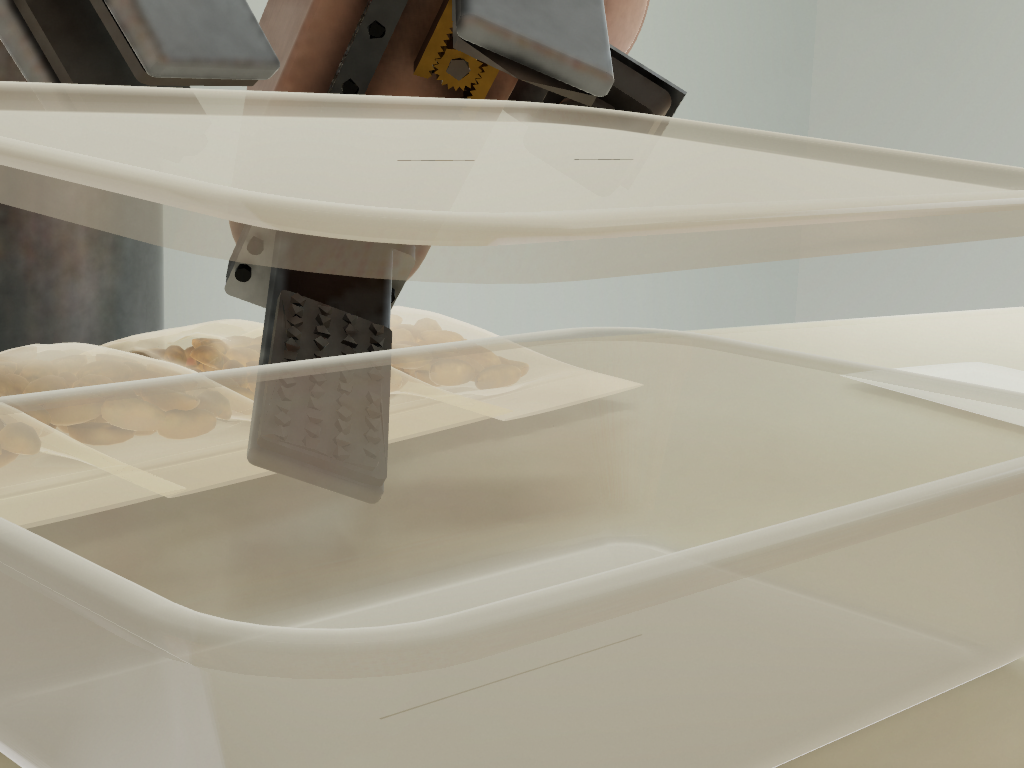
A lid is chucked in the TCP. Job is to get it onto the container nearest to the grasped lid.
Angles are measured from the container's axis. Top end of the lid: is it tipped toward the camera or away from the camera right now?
toward
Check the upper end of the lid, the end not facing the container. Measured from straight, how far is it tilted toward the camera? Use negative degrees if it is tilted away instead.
1.9°
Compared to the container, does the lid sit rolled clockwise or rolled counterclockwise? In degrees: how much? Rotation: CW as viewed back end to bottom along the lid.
counterclockwise, 6.4°
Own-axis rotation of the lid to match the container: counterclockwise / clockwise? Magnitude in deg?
clockwise, 6.4°
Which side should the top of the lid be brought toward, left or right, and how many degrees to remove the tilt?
Left, 3.7°
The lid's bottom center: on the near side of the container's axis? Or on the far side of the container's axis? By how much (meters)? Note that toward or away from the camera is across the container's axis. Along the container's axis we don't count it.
near side, 0.0077 m
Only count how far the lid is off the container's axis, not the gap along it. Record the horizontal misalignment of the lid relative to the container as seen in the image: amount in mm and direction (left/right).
3.4 mm left
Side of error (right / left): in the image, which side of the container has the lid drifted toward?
Left
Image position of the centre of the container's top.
(530, 422)
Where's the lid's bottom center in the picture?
(514, 171)
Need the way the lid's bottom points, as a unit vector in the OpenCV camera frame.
[-0.10, 0.97, 0.23]
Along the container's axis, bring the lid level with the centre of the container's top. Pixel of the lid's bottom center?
(505, 434)
